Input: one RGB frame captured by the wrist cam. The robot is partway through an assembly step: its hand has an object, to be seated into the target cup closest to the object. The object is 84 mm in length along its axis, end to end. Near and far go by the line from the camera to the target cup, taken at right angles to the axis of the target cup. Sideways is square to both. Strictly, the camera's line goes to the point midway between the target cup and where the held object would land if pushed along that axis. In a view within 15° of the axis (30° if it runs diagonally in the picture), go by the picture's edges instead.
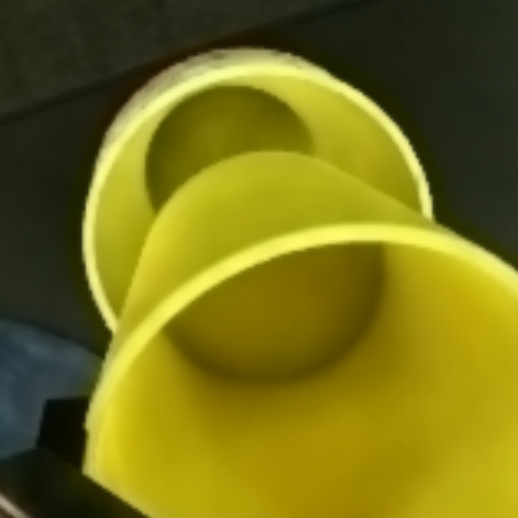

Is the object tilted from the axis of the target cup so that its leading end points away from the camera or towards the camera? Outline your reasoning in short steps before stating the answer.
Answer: If it were straight, the object would be seen about 18° from end-on
It's seen about 23° from end-on
Its back end leans 23 - 18 = 5° away from the camera, so its leading end points towards the camera
=> Towards
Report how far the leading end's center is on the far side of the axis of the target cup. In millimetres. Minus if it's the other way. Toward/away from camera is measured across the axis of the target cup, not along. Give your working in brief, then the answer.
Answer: Leading end at x=267, y=271, target cup at x=261, y=241
Gap along the axis ≈ 3.0 mm
Pushed straight in, it lands at x=265, y=268
Its miss has a component of 25.7 px away from the camera
Scale that way ≈ 4.31 px/mm
Offset = 25.7 / 4.31 = 6.0 mm
=> 6.0
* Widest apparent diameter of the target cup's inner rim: 331 px
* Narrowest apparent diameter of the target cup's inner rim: 313 px
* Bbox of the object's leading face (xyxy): [140, 149, 388, 384]
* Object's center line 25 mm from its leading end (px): x=284, y=317
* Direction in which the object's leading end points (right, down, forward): [-0.05, -0.39, 0.92]
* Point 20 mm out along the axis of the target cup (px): x=272, y=267
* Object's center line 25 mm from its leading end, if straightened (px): x=281, y=308
